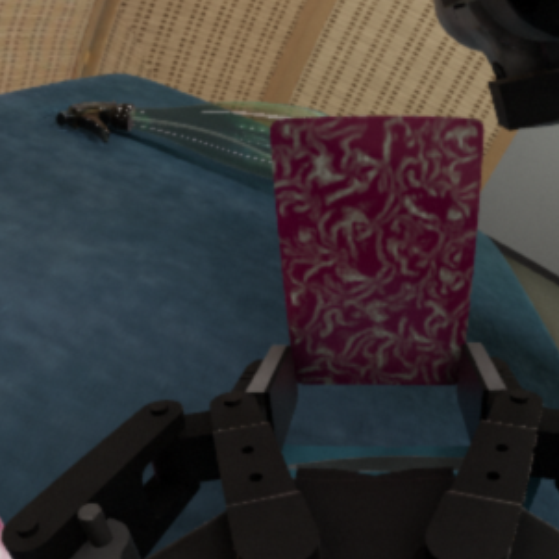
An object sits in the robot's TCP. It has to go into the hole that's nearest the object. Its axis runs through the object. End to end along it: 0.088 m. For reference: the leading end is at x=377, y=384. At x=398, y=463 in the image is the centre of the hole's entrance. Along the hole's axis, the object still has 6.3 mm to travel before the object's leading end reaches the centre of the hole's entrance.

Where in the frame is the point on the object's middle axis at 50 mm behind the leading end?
x=377, y=248

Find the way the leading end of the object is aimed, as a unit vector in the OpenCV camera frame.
[0.01, 0.86, 0.50]

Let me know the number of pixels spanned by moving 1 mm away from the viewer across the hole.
2.5

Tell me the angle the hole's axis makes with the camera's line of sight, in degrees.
41.0°

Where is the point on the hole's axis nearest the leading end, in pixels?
x=399, y=449

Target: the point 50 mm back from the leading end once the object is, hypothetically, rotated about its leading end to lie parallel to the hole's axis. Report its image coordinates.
x=378, y=248

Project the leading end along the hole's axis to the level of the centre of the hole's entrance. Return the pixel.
x=377, y=398

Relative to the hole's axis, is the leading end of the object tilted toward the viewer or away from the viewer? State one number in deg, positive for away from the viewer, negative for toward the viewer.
-0.5

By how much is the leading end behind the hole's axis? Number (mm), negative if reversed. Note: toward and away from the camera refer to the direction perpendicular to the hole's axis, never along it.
29.9

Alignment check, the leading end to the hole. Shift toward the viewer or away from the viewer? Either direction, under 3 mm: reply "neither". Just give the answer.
Toward
